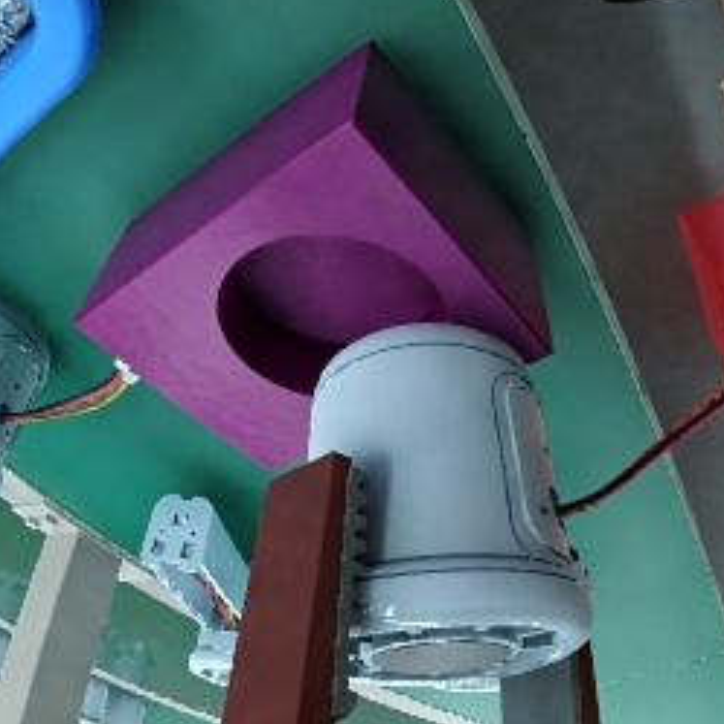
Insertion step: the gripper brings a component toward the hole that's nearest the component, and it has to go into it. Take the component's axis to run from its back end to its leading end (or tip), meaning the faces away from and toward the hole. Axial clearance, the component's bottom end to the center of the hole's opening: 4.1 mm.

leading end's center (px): (423, 389)
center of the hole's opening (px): (330, 327)
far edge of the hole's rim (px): (330, 399)
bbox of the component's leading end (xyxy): [320, 319, 525, 443]
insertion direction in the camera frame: [0.03, -0.58, 0.82]
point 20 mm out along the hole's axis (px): (319, 396)
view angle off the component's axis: 53°
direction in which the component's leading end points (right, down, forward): [-0.04, -0.61, 0.79]
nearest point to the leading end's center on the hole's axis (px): (328, 340)
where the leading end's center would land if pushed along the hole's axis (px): (423, 375)

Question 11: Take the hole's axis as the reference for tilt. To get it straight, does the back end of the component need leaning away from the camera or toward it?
Toward the camera

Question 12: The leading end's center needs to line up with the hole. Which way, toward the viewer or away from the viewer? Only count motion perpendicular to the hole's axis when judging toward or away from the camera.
toward

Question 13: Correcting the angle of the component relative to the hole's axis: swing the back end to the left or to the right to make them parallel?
left
